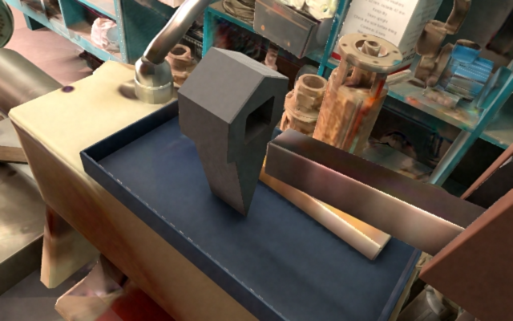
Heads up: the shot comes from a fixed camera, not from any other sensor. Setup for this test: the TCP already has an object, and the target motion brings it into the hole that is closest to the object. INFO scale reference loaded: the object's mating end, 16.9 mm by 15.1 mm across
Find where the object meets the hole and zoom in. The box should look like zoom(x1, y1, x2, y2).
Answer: zoom(180, 50, 430, 300)
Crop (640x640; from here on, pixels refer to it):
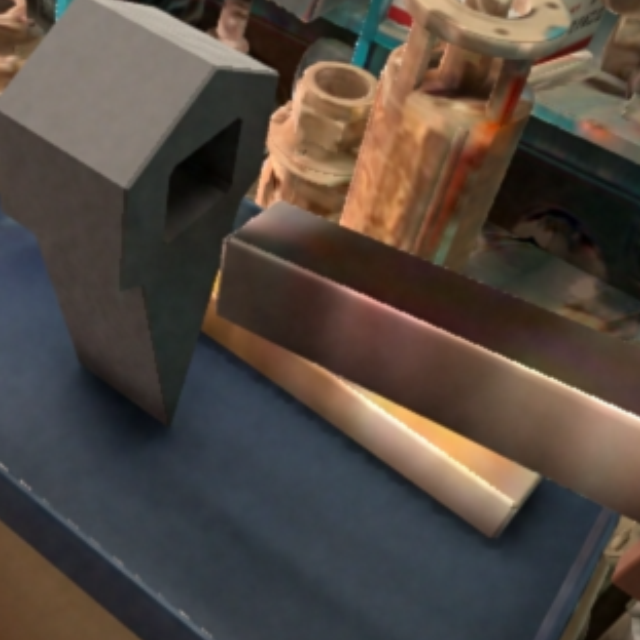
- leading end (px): [243, 255]
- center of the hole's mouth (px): [202, 181]
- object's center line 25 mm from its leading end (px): [385, 319]
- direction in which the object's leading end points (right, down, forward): [-0.81, -0.39, 0.44]
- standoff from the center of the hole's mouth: 9.8 mm
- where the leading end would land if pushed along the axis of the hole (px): [194, 224]
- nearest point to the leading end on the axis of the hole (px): [254, 211]
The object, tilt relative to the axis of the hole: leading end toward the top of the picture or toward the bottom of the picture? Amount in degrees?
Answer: 7 degrees down
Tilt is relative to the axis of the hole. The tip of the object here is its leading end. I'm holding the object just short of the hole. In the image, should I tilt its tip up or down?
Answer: Up
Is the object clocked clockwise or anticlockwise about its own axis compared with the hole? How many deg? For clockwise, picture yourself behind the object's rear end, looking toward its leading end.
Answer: 11 degrees clockwise
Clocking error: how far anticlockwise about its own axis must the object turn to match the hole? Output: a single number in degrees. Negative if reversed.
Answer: +11
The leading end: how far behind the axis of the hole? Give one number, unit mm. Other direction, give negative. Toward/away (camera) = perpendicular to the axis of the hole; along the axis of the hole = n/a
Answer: +6.3
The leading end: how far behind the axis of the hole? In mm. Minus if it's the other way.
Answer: +6.3
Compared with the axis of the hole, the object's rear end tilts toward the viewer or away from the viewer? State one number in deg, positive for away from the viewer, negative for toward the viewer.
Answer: -5
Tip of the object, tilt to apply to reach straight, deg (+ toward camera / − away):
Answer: 5°
